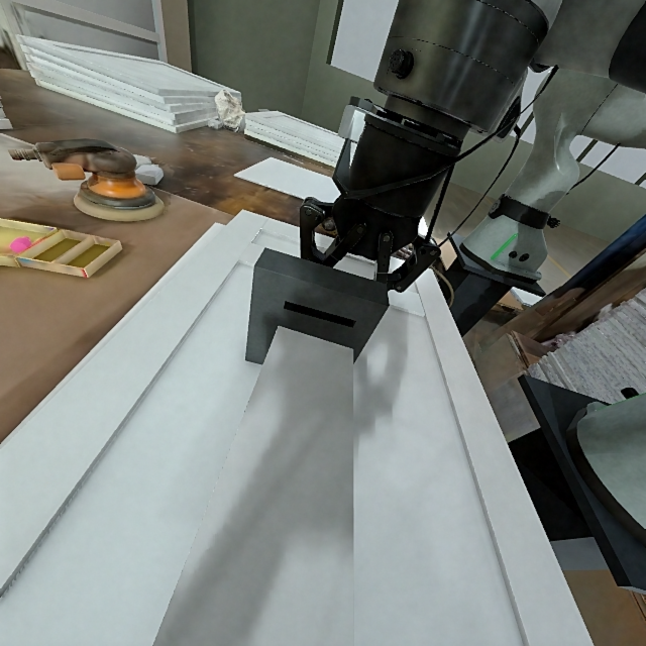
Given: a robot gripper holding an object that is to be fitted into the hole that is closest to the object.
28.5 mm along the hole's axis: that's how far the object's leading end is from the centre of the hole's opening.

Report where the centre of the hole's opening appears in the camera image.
(320, 314)

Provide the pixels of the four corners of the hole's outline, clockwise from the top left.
(285, 300), (356, 320), (352, 327), (283, 308)

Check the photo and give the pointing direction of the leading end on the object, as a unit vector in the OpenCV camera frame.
[0.10, -0.60, 0.79]

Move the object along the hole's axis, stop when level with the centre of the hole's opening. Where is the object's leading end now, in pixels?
(320, 313)

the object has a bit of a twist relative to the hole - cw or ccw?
cw

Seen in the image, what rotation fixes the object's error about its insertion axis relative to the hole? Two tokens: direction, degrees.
anticlockwise 2

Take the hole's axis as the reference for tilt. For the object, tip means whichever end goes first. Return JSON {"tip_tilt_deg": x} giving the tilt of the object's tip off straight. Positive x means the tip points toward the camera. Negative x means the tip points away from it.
{"tip_tilt_deg": -5}

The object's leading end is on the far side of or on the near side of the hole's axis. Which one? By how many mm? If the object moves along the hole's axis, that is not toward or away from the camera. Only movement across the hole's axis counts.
Near side, 1.5 mm
